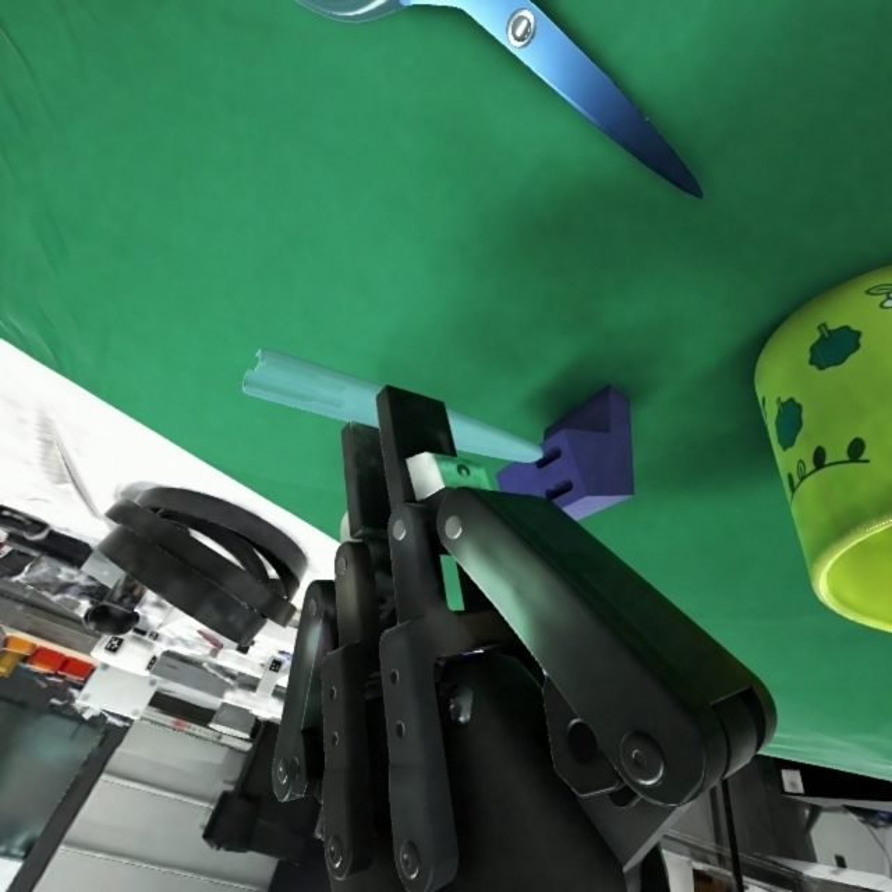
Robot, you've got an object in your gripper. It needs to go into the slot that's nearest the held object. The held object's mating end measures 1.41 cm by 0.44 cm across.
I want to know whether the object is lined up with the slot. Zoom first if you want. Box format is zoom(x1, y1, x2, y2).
zoom(430, 350, 590, 510)
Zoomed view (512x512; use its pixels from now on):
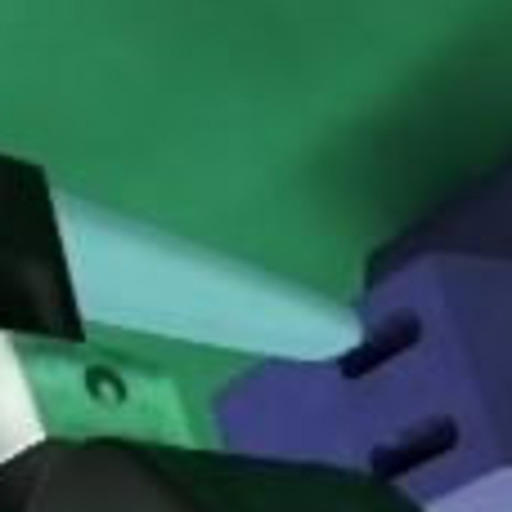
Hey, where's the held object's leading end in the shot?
[352, 340]
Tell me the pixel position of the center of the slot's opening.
[378, 344]
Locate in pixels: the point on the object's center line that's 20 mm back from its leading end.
[240, 307]
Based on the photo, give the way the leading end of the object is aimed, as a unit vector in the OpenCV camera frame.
[0.78, 0.21, 0.59]
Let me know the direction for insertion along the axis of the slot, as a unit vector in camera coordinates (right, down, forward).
[0.83, 0.05, 0.56]
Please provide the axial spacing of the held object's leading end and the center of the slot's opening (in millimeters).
4
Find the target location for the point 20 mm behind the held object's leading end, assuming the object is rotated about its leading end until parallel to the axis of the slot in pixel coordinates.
[232, 334]
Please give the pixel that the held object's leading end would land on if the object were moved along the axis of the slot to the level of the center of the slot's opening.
[374, 342]
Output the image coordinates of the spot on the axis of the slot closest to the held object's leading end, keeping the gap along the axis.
[356, 343]
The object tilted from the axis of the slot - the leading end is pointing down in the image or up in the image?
down
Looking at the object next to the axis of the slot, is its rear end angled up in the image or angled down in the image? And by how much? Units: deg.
9.4° up
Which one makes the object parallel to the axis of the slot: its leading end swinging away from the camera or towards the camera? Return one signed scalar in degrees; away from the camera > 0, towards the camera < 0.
-2.5
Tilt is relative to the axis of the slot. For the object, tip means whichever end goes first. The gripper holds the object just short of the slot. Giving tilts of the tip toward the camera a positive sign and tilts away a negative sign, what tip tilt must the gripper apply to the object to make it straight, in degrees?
+2.5°
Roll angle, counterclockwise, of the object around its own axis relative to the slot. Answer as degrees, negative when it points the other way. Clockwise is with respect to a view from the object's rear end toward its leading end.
+3.2
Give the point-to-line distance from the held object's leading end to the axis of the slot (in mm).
1
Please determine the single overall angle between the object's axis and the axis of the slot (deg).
9.7
